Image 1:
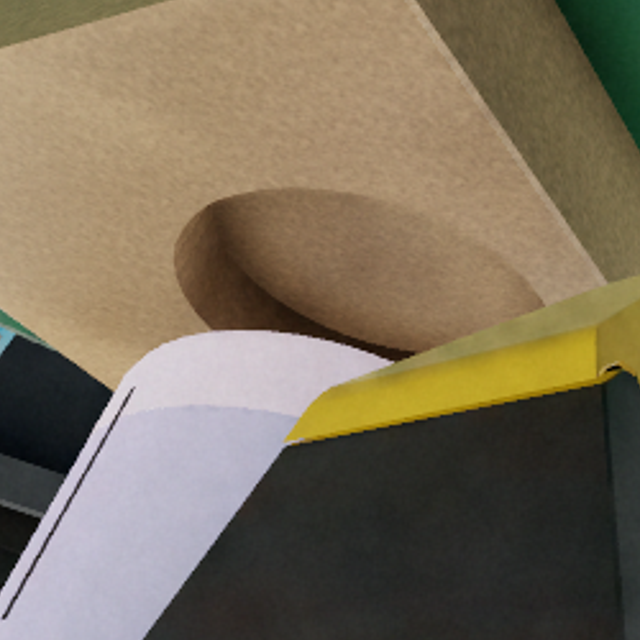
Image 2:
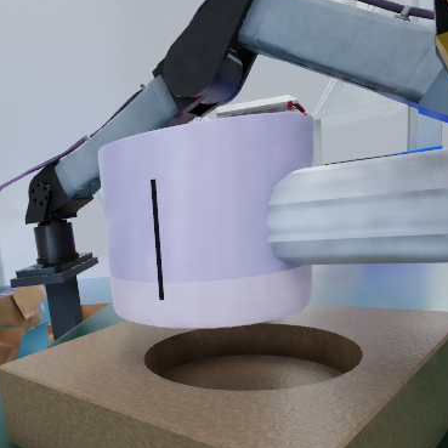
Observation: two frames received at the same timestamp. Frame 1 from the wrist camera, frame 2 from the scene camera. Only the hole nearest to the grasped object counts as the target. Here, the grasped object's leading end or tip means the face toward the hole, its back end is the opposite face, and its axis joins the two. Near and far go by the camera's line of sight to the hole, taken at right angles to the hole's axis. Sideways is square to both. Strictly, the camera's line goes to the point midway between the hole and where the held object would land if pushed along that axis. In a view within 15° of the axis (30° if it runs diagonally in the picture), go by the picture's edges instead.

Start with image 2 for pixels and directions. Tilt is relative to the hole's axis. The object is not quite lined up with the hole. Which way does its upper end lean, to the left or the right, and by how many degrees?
To the right, 2°
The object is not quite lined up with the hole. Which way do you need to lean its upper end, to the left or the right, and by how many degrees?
To the left, 2°
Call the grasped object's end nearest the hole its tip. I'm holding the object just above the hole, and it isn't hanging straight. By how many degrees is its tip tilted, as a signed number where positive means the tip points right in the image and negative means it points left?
-2°
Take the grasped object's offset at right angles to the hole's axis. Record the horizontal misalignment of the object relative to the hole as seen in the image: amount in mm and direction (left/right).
11.1 mm left
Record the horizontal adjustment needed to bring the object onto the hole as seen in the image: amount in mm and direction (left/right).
11.1 mm right
